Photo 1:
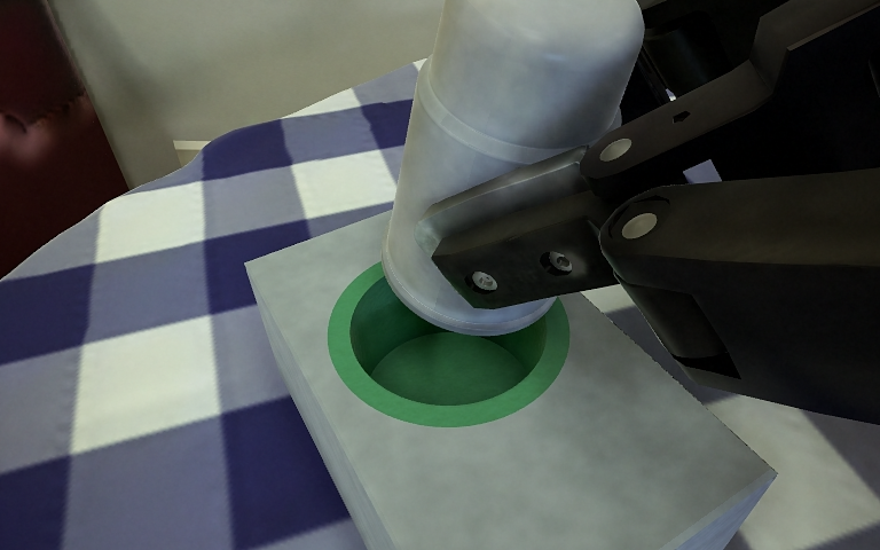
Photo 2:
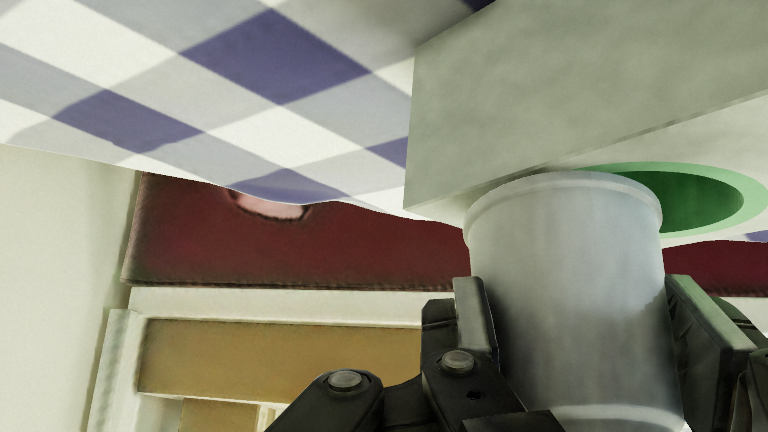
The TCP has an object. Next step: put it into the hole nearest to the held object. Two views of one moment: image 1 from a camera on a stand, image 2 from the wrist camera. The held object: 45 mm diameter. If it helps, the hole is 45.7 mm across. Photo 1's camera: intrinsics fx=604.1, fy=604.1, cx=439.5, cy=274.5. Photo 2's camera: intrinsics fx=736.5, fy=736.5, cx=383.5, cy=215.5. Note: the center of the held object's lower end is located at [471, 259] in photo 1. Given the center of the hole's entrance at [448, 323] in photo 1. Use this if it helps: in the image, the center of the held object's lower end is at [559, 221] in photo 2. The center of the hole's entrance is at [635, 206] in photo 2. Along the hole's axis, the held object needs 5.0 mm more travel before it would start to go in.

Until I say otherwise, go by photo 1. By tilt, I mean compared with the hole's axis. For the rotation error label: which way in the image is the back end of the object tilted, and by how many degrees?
Right, 10°
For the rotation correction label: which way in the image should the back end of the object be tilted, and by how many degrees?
Left, 10°
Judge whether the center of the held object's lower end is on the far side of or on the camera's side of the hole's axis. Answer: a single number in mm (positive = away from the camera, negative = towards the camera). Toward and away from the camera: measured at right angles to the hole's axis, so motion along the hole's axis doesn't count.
+17
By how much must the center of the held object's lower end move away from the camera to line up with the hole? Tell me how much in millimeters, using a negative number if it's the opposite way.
-17
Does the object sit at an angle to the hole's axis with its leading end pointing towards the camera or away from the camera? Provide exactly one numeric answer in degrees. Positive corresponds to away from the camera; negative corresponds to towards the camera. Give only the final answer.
+8
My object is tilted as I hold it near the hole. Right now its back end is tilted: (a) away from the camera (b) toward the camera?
b
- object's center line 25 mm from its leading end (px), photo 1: [493, 185]
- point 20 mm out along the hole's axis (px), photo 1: [447, 259]
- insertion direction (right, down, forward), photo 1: [0.02, 0.73, 0.69]
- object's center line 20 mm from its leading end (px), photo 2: [568, 301]
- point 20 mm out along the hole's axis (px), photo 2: [637, 290]
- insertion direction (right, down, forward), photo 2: [0.08, -0.95, 0.30]
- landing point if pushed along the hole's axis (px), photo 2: [559, 201]
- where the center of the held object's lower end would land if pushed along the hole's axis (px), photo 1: [471, 274]
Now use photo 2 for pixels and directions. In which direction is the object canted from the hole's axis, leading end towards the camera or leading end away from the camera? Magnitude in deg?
11° away
